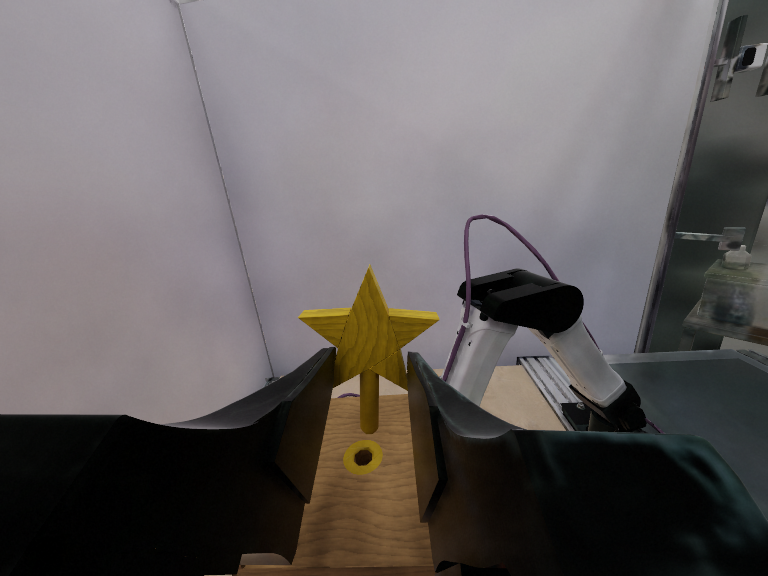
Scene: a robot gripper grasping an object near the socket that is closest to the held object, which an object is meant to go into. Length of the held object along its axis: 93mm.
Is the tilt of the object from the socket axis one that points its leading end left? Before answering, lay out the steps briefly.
Leading end at (369, 429)
50 mm back along its center line: (369, 347)
If it were straight, that would be at (358, 351)
The difference has a component of 11.5 px right
At about 1.98 px/mm, that's 11.5 / 1.98 = 5.8 mm
Its upper end leans asin(5.8 / 50) = 7° that way, so its leading end points left
Final answer: Yes
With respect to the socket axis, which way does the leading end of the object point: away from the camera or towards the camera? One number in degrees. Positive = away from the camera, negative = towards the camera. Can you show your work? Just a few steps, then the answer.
If it were straight, the object would be seen about 46° from end-on
It's seen about 49° from end-on
Its upper end leans 49 - 46 = 3° away from the camera, so its leading end points towards the camera
Final answer: -3
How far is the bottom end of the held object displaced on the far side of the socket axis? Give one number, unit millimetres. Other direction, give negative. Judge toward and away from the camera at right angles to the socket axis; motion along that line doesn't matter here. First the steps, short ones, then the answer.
Leading end at (369, 429), socket at (363, 456)
Gap along the axis ≈ 26.0 mm
Pushed straight in, it lands at (374, 464)
Its miss has a component of 10.5 px towards the camera
Scale that way ≈ 1.46 px/mm
Offset = 10.5 / 1.46 = 7.2 mm
Final answer: -7.2
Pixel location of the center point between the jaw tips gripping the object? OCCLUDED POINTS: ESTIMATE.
(368, 346)
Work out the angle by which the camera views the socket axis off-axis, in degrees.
42°
